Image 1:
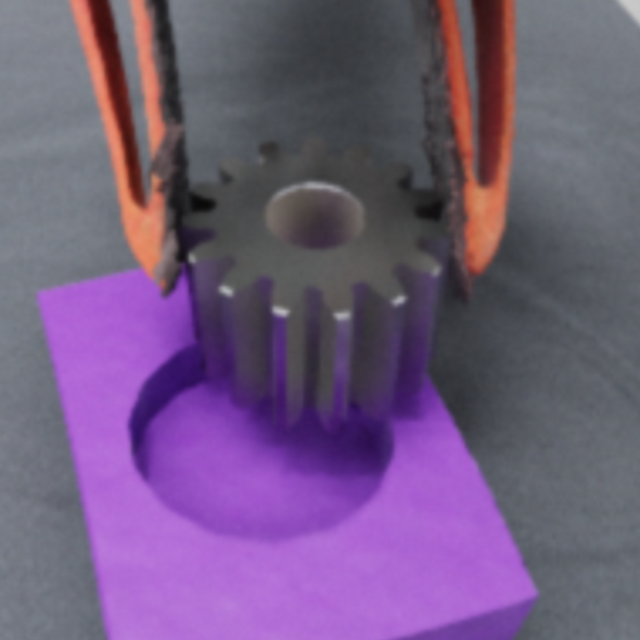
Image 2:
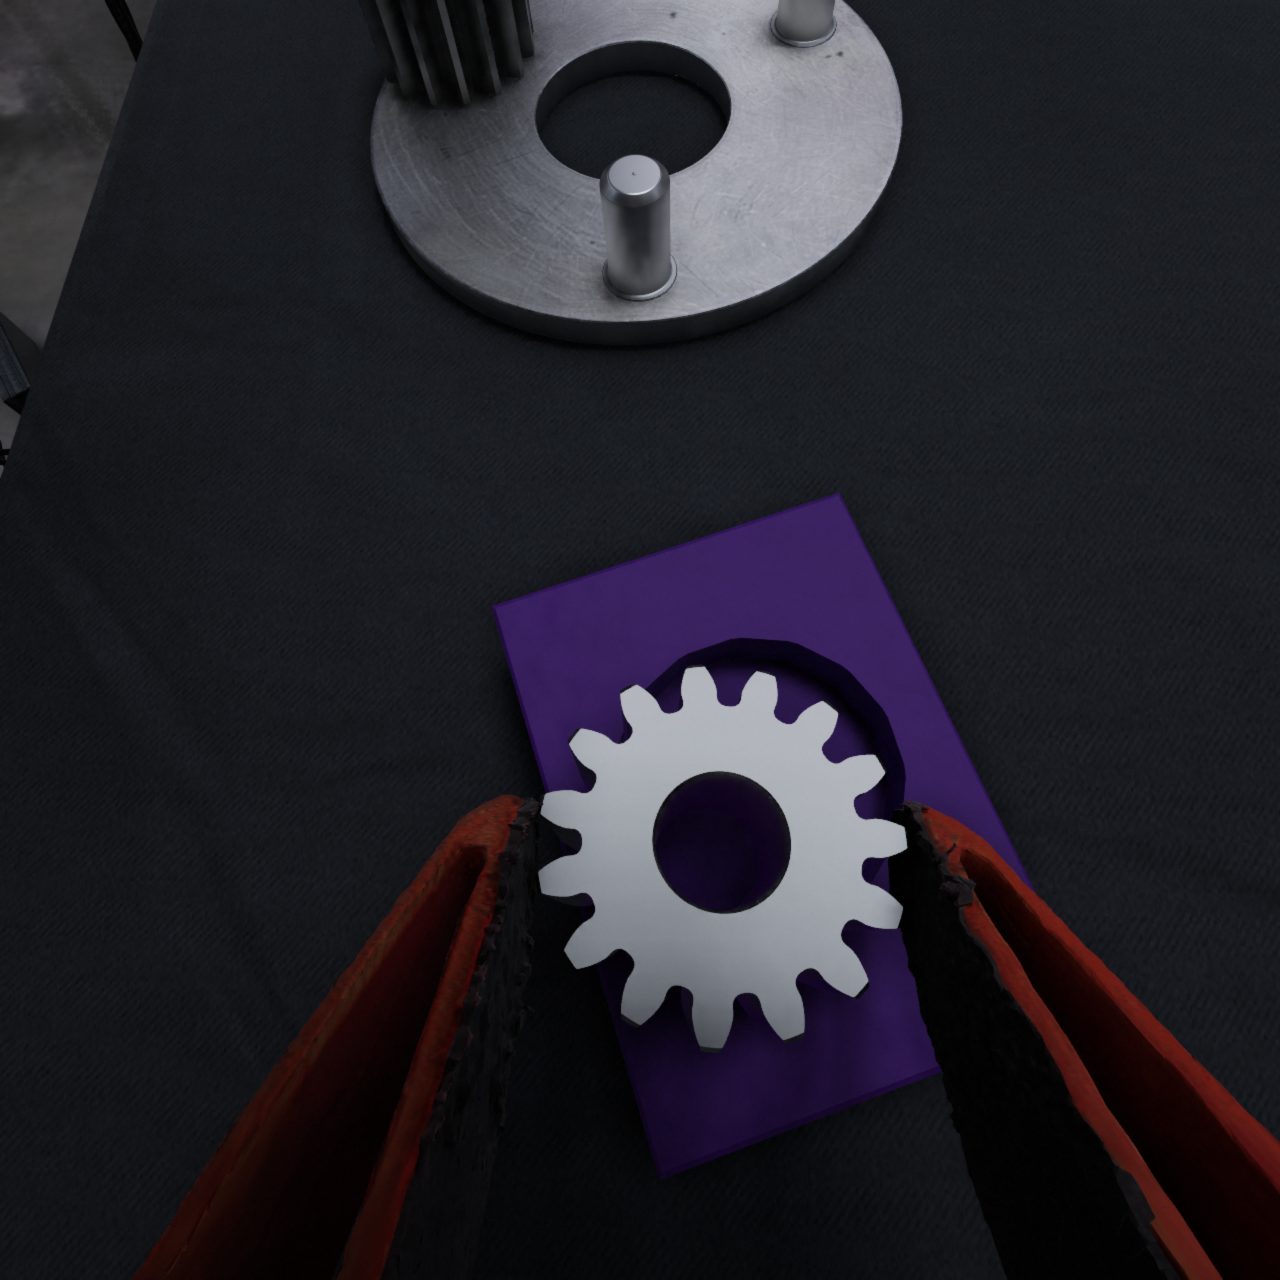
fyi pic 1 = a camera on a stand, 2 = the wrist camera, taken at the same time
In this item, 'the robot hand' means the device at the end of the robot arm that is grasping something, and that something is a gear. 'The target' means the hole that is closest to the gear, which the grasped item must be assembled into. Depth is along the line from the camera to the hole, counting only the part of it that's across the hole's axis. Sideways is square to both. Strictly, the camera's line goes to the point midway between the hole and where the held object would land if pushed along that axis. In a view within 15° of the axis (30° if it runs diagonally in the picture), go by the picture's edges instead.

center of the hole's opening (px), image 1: (261, 424)
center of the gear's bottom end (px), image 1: (315, 334)
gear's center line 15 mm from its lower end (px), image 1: (316, 268)
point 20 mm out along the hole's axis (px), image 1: (264, 336)
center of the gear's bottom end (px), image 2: (704, 862)
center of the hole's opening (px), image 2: (759, 773)
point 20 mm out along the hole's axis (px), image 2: (774, 750)
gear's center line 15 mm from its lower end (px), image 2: (713, 850)
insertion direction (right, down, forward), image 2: [0.04, 0.33, 0.94]
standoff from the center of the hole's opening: 7.6 mm
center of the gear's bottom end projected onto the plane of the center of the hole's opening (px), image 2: (702, 864)
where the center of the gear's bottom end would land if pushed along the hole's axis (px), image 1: (313, 366)

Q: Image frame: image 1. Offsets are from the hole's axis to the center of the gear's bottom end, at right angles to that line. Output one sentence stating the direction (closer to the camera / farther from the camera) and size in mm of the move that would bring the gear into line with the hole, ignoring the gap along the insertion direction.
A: Move it 14.4 mm closer to the camera.

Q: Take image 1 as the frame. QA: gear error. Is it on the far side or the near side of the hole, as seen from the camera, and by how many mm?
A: Far side, 14.4 mm

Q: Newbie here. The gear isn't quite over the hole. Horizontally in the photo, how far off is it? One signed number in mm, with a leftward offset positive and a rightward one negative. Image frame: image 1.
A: -8.5 mm

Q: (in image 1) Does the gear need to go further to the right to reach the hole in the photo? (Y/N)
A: N

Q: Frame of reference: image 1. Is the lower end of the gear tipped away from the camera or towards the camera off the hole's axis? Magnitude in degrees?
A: 3° away

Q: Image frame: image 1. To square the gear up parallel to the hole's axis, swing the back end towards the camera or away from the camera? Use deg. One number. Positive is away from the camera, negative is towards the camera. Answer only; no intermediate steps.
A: 3

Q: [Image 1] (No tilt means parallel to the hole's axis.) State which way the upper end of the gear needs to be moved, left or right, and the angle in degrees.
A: Right, 2 degrees

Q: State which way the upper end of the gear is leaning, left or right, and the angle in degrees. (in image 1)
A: Left, 2 degrees
